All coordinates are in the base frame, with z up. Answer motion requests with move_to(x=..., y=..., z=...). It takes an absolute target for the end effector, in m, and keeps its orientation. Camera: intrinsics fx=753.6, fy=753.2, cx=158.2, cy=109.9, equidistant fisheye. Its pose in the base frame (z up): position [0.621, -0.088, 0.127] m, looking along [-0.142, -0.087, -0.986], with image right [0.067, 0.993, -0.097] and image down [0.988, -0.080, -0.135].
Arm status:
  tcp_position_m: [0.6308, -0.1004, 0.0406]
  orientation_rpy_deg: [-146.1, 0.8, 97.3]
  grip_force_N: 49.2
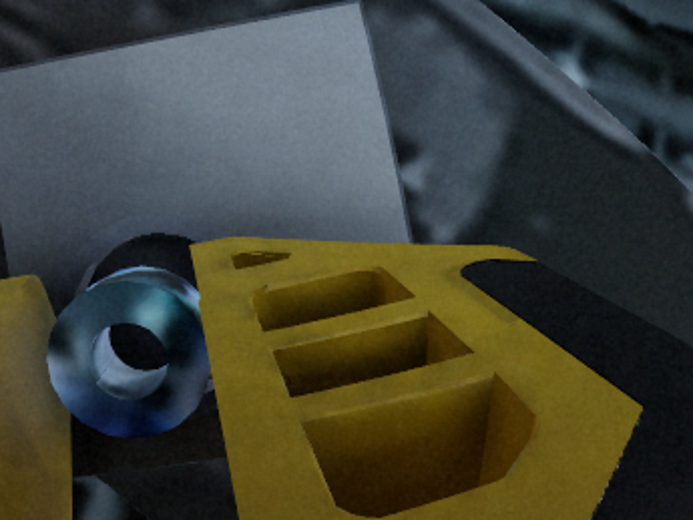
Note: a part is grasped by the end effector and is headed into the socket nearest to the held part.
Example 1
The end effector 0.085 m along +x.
move_to(x=0.7158, y=-0.1004, z=0.0406)
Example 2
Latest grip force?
49.2 N
